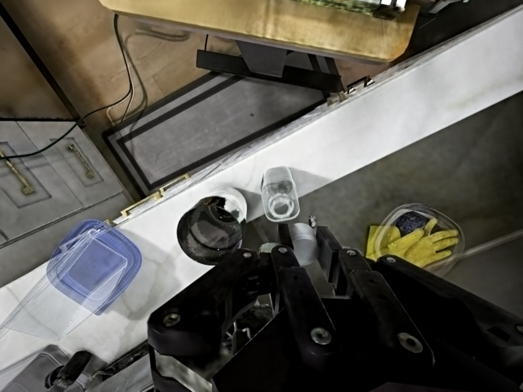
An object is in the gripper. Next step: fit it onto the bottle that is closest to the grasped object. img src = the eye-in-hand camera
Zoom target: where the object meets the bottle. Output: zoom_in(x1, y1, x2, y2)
zoom_in(240, 170, 340, 270)
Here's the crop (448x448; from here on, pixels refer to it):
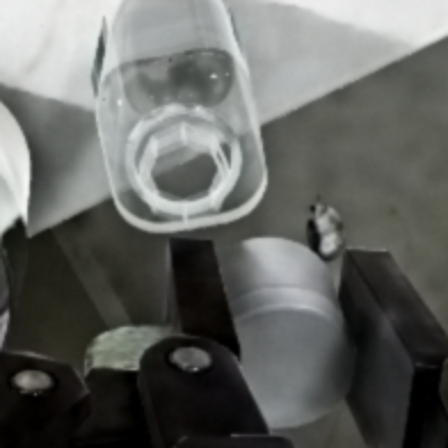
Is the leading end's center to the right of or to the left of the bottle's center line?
right
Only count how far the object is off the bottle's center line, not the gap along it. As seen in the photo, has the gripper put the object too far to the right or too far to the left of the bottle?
It has put it too far to the right.
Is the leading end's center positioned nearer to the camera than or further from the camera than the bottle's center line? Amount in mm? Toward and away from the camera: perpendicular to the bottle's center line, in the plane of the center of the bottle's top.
further, 7.3 mm
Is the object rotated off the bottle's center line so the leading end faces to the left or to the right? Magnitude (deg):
left, 1°
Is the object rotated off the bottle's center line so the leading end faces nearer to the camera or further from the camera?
nearer
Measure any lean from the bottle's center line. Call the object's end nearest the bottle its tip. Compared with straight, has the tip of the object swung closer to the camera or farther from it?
closer
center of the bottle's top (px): (185, 182)
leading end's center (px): (262, 295)
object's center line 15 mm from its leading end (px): (276, 354)
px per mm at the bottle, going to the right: 5.1
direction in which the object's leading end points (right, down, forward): [0.00, -0.44, 0.90]
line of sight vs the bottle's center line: 21°
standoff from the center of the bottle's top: 38.0 mm
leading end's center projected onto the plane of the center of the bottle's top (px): (243, 208)
